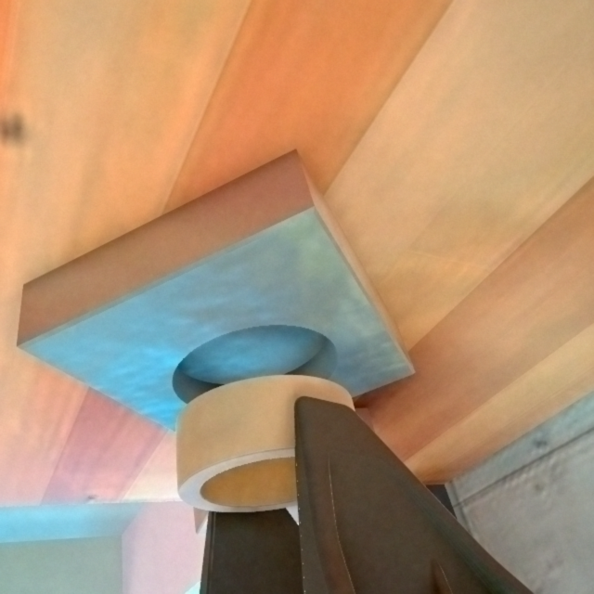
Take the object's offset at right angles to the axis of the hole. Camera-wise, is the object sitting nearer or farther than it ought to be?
nearer
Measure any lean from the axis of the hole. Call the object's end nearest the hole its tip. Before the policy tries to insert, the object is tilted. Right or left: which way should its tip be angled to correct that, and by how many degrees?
Left, 3 degrees
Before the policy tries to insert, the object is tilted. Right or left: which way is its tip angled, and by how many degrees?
Right, 3 degrees
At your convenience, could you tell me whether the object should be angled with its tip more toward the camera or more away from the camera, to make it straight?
Away
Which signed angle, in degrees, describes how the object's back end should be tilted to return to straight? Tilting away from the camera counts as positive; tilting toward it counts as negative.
-2°
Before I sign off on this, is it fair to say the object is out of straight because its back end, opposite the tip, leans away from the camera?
Yes
